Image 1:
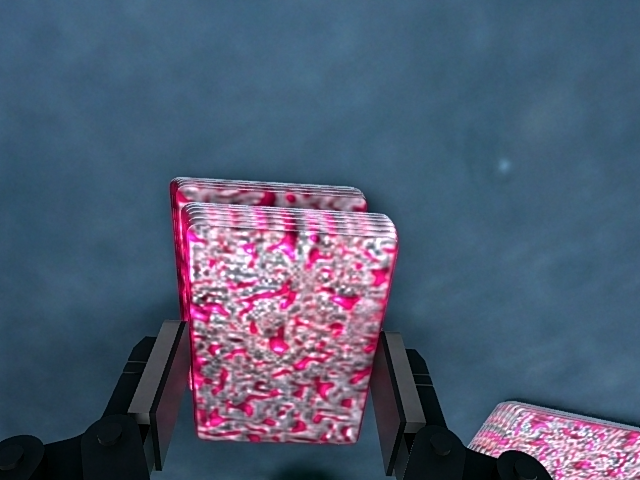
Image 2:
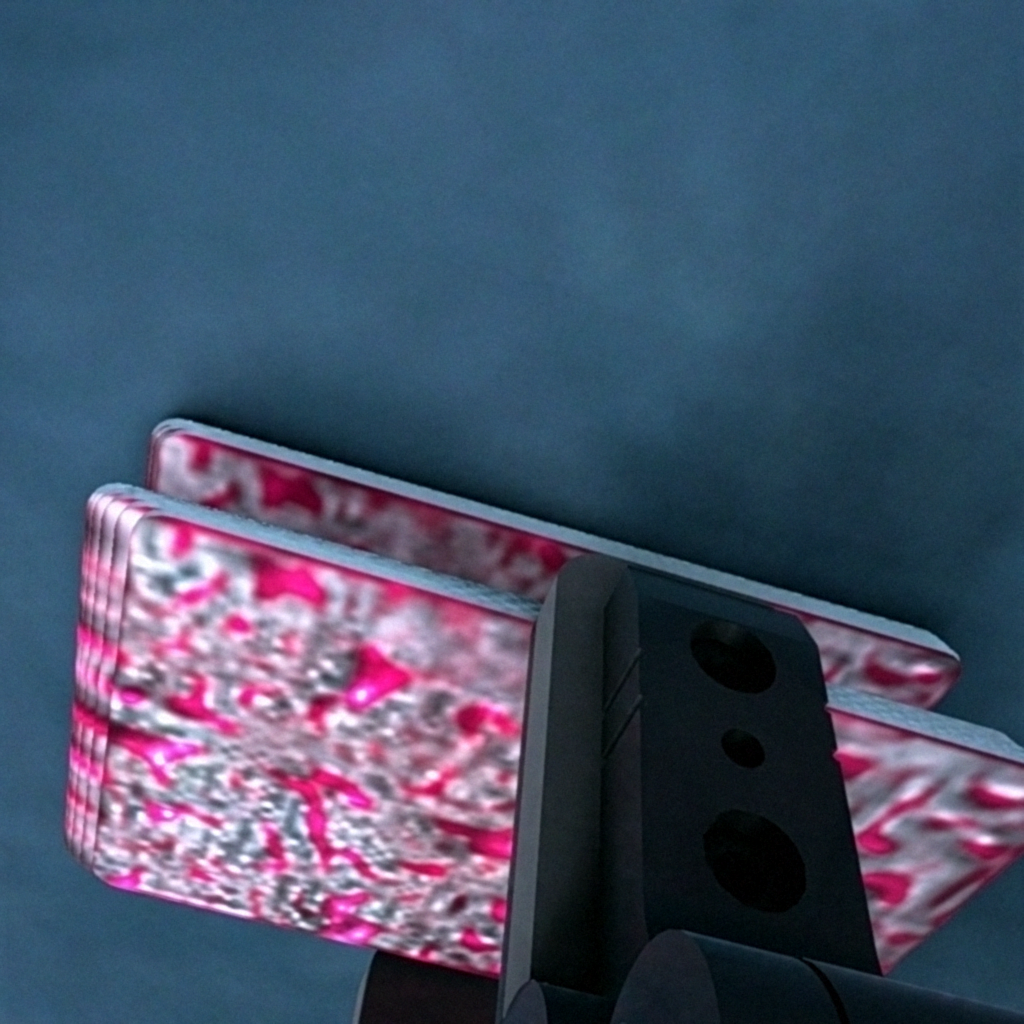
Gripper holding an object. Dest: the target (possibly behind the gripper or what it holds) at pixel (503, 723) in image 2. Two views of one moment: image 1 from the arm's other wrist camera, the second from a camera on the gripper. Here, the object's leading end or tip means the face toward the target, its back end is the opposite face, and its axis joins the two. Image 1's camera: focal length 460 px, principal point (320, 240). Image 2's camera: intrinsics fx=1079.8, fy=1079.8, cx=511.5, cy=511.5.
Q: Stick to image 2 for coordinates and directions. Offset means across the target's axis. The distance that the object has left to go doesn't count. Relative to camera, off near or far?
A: Near
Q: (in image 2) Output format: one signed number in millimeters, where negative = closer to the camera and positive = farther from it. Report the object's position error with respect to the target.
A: -5.4
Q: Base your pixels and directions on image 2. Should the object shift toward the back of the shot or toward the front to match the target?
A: Toward the back
